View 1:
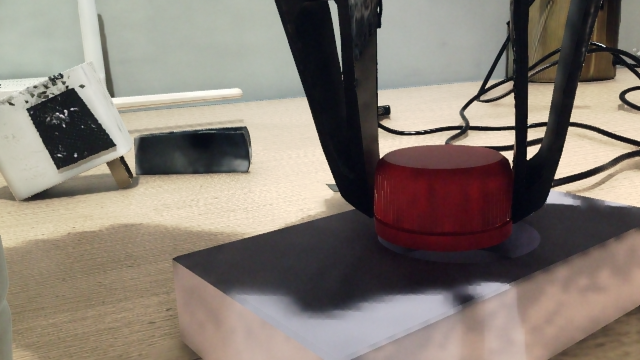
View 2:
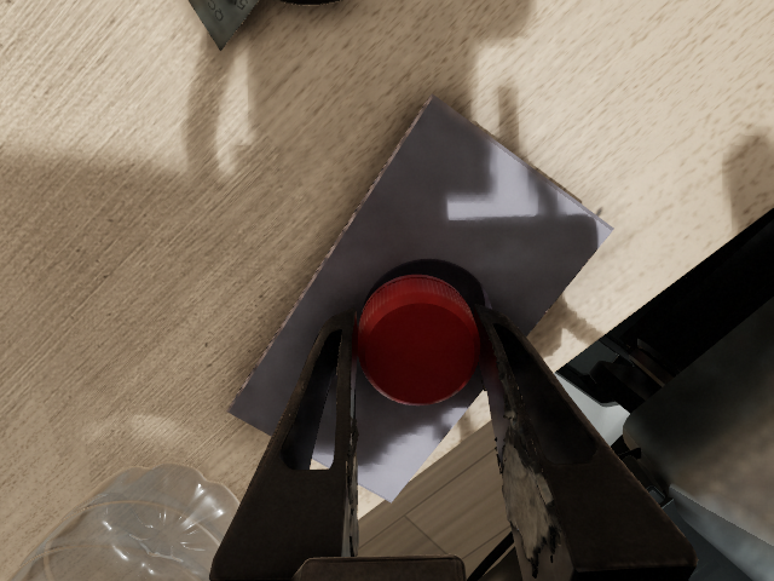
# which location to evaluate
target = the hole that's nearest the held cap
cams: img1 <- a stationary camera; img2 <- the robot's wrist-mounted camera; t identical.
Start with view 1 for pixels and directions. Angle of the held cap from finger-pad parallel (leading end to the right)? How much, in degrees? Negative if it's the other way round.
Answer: 1
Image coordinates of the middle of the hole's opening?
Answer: [456, 233]
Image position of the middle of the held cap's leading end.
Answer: [442, 227]
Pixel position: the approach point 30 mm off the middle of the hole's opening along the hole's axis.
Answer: [457, 103]
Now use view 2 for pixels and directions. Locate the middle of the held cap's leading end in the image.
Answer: [415, 328]
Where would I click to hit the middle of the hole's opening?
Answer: [426, 323]
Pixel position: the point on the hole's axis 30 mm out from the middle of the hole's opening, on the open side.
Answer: [438, 373]
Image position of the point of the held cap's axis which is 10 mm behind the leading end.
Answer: [418, 343]
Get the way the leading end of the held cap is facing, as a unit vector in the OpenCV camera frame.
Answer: [0.00, -0.29, 0.96]
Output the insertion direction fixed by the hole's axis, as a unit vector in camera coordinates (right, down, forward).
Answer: [0.00, -0.29, 0.96]
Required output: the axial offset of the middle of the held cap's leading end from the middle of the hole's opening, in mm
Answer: 1.5
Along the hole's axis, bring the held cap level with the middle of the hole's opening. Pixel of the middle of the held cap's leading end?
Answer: [415, 326]
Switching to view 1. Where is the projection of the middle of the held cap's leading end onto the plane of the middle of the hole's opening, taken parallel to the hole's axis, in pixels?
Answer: [442, 233]
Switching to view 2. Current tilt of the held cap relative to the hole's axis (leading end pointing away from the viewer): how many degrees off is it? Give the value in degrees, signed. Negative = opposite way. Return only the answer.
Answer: 0
